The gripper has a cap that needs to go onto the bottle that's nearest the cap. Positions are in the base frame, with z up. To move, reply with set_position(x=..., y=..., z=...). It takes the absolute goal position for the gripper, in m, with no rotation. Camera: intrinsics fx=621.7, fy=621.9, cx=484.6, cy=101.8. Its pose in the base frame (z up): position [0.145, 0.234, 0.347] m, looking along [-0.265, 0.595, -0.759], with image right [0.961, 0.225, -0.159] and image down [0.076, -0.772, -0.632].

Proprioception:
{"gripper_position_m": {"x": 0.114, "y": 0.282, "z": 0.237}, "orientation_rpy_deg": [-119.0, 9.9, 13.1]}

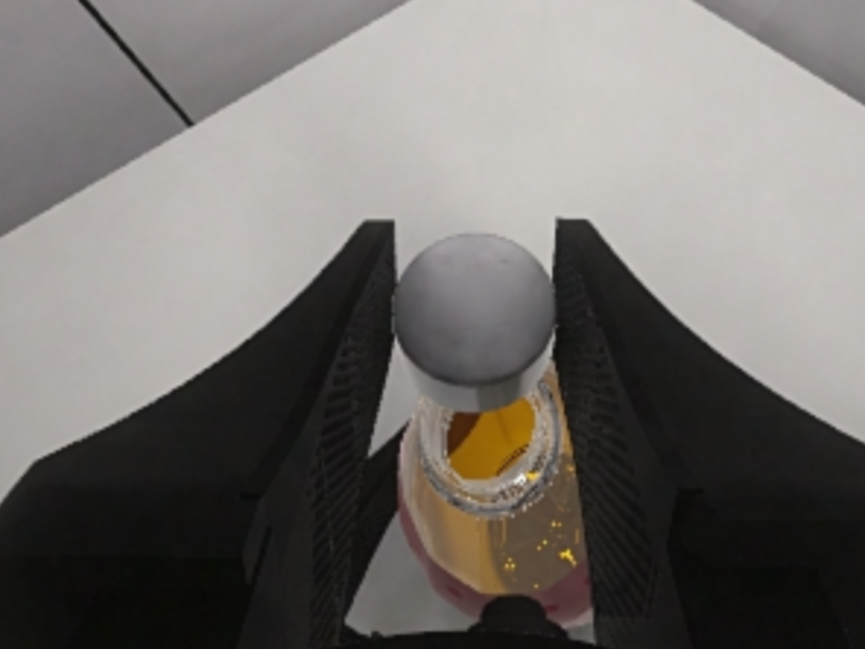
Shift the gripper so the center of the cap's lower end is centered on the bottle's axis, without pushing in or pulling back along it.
set_position(x=0.116, y=0.270, z=0.237)

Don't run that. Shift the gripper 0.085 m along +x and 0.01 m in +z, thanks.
set_position(x=0.199, y=0.282, z=0.247)
